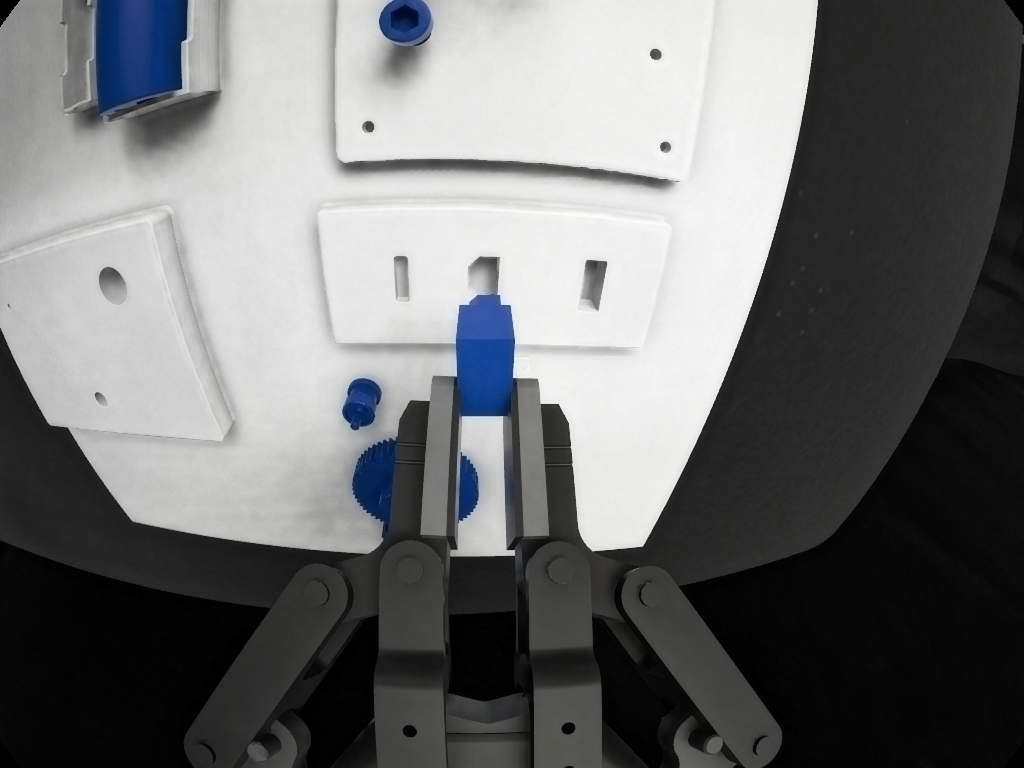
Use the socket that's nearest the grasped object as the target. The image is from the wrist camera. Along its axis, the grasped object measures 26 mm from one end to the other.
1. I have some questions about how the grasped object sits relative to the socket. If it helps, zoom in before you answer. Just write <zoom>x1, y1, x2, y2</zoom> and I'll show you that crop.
<zoom>370, 210, 560, 400</zoom>
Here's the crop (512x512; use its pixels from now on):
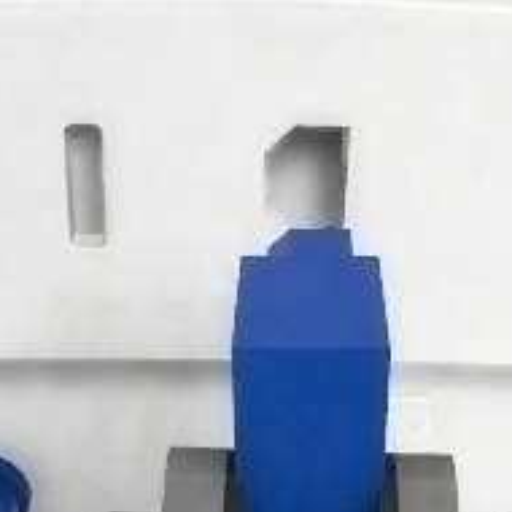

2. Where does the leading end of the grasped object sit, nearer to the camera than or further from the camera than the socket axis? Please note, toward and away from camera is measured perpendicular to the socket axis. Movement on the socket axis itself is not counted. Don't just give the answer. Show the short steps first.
Leading end at [308, 303], socket at [304, 196]
Gap along the axis ≈ 30.1 mm
Pushed straight in, it lands at [303, 184]
Its miss has a component of 11.9 px nearer to the camera
Scale that way ≈ 7.43 px/mm
Offset = 11.9 / 7.43 = 1.6 mm
Answer: nearer

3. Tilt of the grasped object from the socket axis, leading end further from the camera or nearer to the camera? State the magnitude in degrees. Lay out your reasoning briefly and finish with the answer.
If it were straight, the grasped object would be seen about 29° from end-on
It's seen about 28° from end-on
Its rear end leans 29 - 28 = 1° nearer to the camera, so its leading end points further from the camera
Answer: further, 1°

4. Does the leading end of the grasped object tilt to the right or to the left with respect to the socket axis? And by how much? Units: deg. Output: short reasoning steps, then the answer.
Leading end at [308, 303]
20 mm back along its center line: [309, 415]
If it were straight, that would be at [313, 416]
The difference has a component of 4.3 px to the left
At about 11.73 px/mm, that's 4.3 / 11.73 = 0.4 mm
Its rear end leans asin(0.4 / 20) = 1° that way, so its leading end points to the right
Answer: right, 1°

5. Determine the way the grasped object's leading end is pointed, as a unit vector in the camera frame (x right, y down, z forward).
[-0.06, -0.60, 0.80]

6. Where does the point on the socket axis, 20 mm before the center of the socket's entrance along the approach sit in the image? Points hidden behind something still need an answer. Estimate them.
[307, 270]
